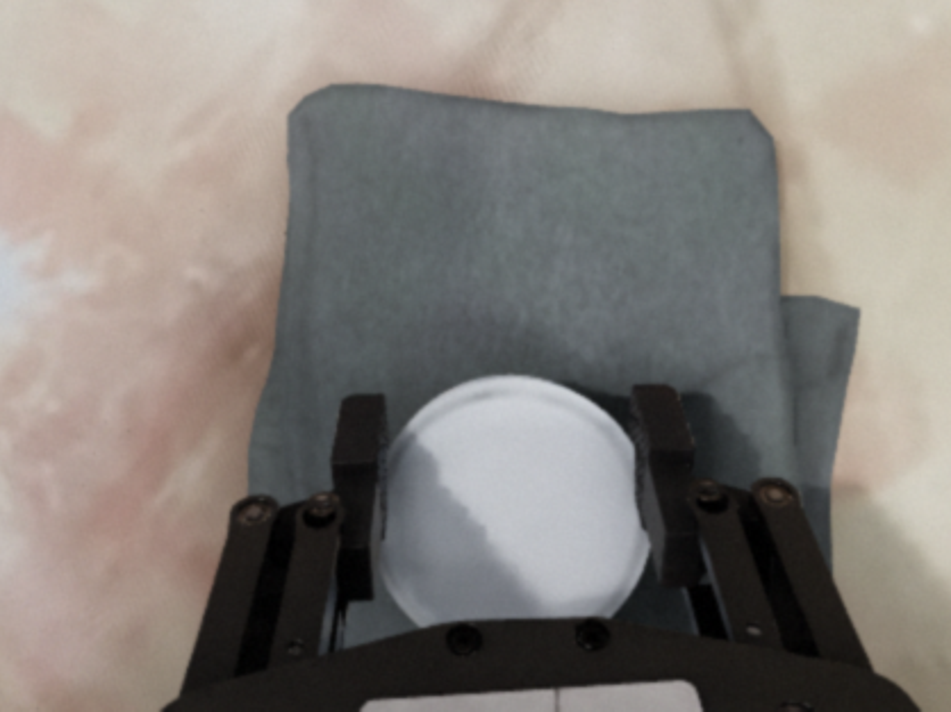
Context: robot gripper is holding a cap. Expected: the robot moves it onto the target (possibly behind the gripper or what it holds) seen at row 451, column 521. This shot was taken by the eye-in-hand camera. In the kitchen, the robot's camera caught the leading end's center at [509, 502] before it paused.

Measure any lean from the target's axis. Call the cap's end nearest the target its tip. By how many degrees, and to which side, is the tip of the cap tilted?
15° to the left

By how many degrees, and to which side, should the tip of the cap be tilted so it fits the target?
15° to the right

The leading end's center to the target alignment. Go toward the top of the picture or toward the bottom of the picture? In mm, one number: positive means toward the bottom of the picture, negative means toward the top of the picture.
-5.4

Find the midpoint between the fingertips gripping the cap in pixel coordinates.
[510, 442]

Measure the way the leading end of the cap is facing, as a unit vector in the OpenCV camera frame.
[-0.03, -0.05, 1.00]

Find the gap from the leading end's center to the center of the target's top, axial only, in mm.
15.5 mm

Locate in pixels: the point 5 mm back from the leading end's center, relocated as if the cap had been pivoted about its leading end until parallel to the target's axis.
[503, 512]

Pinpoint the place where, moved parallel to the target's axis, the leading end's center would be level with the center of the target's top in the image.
[525, 477]
